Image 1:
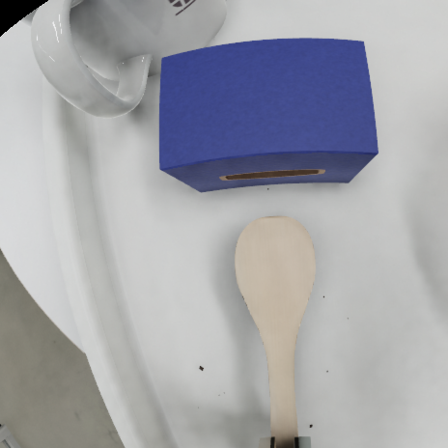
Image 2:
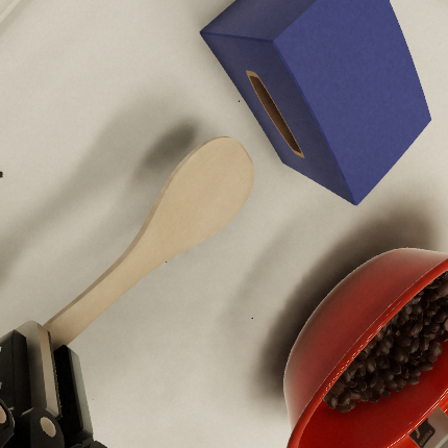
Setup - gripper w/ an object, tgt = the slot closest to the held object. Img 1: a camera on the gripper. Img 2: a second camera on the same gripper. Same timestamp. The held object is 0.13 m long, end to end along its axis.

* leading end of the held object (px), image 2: (245, 150)
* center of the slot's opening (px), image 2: (274, 115)
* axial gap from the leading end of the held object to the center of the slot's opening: 17.7 mm
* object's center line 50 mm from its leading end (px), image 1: (280, 347)

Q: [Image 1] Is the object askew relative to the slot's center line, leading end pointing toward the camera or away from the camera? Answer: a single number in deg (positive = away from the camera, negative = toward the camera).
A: 7

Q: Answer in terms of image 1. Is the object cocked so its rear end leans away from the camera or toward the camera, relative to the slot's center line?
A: toward
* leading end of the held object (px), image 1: (272, 216)
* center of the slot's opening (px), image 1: (272, 174)
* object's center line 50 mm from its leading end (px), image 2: (140, 258)
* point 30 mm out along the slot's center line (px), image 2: (213, 171)

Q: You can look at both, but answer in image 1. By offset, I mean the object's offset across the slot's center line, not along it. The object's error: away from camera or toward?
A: Toward the camera.

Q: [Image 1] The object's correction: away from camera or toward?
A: Away from the camera.
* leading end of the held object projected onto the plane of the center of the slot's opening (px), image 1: (270, 171)
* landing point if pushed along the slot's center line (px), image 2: (281, 116)

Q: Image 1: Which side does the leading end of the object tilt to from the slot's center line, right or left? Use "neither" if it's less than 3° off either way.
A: neither
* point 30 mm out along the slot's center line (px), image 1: (276, 248)

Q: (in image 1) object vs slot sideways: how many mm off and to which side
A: 0.7 mm, left

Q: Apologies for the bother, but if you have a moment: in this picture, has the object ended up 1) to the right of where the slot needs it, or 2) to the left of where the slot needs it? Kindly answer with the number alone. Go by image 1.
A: 2

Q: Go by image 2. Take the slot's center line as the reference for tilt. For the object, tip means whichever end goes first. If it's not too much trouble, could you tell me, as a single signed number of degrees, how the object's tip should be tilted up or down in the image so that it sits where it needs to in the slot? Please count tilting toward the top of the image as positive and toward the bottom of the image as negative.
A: -4°

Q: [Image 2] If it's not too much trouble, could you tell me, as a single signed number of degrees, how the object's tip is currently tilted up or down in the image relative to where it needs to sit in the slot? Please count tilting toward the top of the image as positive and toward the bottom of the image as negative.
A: +4°

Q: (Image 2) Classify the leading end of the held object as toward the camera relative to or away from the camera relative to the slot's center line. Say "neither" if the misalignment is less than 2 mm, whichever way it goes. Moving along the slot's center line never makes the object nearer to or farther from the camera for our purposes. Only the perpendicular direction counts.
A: toward
